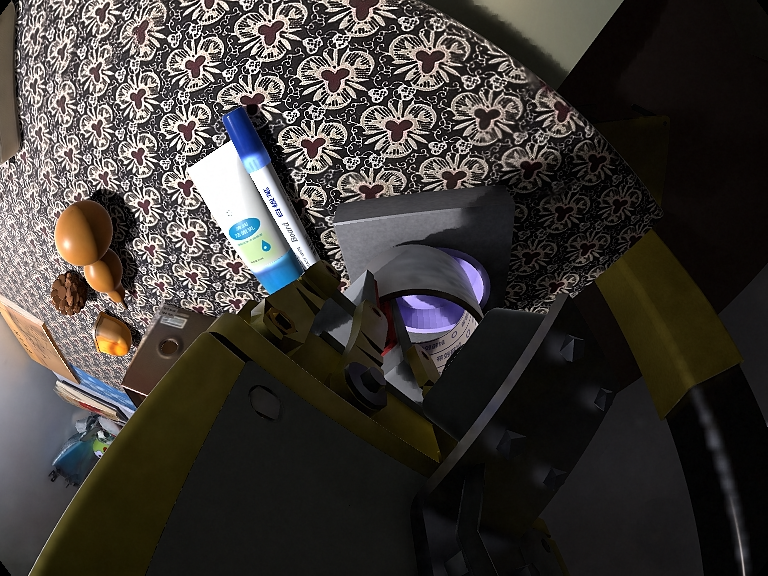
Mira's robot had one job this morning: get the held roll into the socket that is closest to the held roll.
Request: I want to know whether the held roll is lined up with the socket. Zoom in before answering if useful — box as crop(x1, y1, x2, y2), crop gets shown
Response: crop(270, 160, 540, 430)
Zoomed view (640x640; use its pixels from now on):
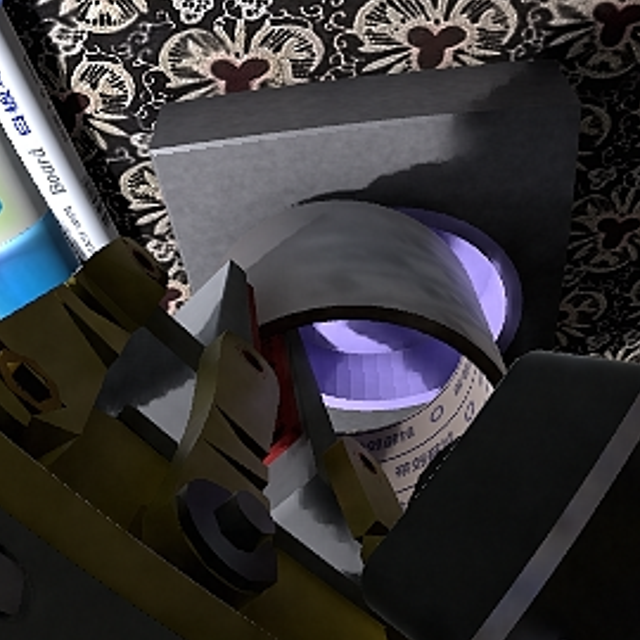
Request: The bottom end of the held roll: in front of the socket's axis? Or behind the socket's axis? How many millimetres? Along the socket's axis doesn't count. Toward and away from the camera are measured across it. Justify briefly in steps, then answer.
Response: Leading end at (341, 330), socket at (382, 322)
Gap along the axis ≈ 18.5 mm
Pushed straight in, it lands at (338, 286)
Its miss has a component of 40.1 px toward the viewer
Scale that way ≈ 2.32 px/mm
Offset = 40.1 / 2.32 = 17.3 mm
Answer: in front, 17.3 mm
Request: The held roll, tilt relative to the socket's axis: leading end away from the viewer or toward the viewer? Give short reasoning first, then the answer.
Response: If it were straight, the held roll would be seen about 46° from end-on
It's seen about 29° from end-on
Its rear end leans 46 - 29 = 17° toward the viewer, so its leading end points away from the viewer
Answer: away
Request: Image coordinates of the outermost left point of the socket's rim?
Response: (257, 334)
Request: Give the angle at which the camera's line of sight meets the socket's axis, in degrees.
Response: 46°
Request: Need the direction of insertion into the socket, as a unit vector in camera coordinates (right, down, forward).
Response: [0.02, -0.69, 0.72]
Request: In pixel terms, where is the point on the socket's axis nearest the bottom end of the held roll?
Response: (387, 366)
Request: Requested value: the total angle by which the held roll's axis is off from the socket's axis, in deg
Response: 17°
